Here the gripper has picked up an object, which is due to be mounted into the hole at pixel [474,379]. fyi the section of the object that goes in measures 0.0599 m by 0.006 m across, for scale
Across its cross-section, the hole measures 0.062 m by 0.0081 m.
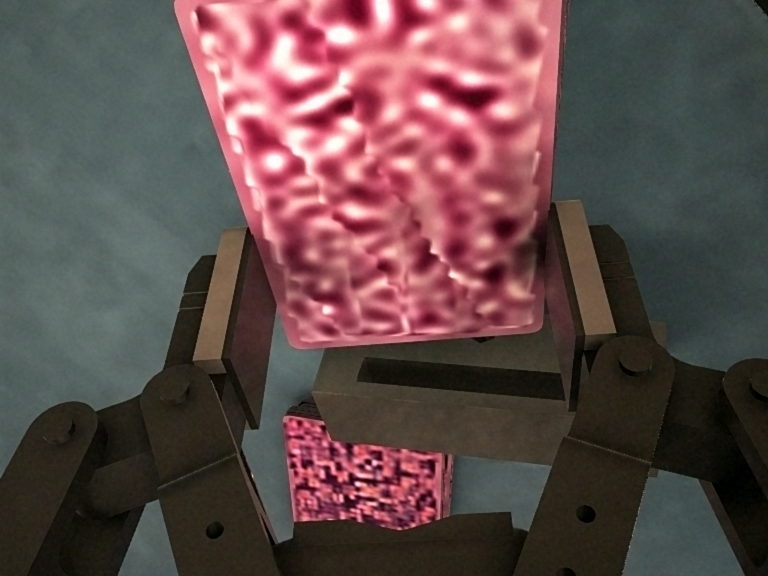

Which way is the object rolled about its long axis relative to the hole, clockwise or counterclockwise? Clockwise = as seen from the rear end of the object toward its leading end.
Counterclockwise
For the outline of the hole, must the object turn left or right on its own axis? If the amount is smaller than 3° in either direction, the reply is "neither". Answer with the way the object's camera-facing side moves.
Left
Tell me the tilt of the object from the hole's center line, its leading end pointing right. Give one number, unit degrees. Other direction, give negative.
-3
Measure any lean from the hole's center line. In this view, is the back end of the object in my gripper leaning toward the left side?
No
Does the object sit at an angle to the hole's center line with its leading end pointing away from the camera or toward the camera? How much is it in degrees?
0°
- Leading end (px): [414, 332]
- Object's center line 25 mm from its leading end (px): [405, 260]
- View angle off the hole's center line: 34°
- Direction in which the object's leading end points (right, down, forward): [0.10, 0.66, 0.74]
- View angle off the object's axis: 38°
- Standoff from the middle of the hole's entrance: 22.3 mm
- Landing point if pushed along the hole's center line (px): [425, 384]
